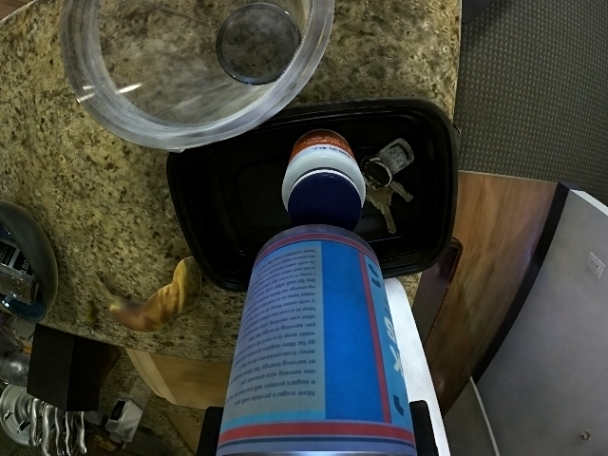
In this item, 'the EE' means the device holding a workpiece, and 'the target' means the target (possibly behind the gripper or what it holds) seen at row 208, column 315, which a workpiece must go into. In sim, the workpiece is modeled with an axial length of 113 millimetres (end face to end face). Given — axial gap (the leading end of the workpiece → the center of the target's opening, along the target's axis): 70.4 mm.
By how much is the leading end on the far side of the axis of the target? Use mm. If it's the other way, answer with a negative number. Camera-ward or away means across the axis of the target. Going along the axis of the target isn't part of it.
9
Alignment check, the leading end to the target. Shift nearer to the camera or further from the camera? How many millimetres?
Nearer, 9 mm
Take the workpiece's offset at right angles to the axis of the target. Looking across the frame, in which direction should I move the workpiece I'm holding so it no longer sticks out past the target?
To the left.
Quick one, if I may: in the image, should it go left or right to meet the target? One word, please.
left
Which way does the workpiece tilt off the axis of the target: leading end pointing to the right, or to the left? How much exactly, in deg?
Left, 0.7 degrees
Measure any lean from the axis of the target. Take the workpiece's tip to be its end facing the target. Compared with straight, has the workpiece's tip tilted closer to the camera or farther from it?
Closer to the camera.
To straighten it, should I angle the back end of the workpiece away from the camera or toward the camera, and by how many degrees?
Toward the camera, 6.2 degrees
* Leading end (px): (316,274)
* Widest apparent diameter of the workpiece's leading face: 125 px
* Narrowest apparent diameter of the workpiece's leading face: 91 px
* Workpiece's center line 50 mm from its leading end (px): (316,348)
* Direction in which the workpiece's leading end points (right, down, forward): [0.02, -0.57, 0.82]
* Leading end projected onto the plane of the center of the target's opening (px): (316,219)
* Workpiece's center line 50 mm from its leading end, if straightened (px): (315,341)
